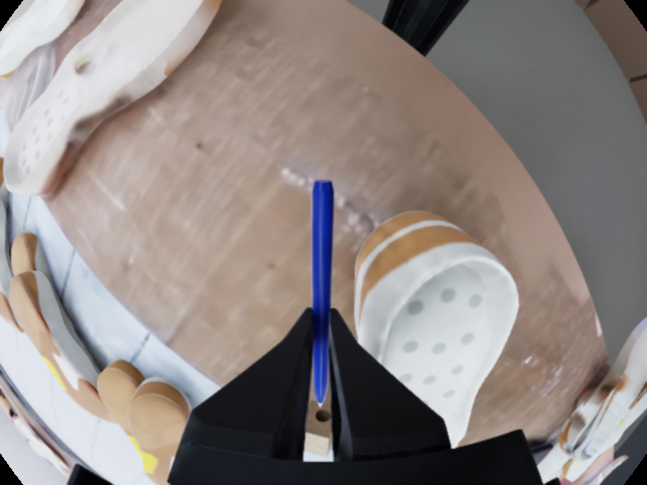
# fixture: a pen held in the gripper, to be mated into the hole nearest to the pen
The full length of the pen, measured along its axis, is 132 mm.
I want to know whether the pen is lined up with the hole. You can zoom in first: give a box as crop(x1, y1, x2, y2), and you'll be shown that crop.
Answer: crop(250, 360, 360, 470)
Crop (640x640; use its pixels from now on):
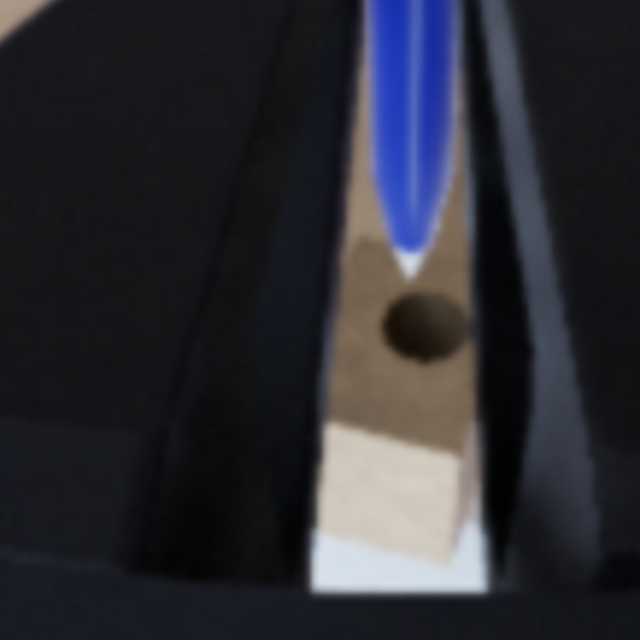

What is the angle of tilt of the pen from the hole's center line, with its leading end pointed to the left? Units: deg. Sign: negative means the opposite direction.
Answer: -0.3

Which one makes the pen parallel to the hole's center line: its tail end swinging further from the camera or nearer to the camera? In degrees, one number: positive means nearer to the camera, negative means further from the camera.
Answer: 1.1

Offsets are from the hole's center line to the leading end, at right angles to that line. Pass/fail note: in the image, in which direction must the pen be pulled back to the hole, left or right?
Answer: Right

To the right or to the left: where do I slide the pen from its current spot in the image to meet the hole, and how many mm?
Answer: To the right, 1.8 mm
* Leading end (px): (410, 273)
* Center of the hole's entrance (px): (425, 326)
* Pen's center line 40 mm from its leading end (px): (413, 41)
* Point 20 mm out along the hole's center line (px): (429, 239)
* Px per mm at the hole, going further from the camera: 7.2
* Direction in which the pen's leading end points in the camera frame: [-0.01, 0.92, 0.39]
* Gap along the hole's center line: 15.2 mm
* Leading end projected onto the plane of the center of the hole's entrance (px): (409, 337)
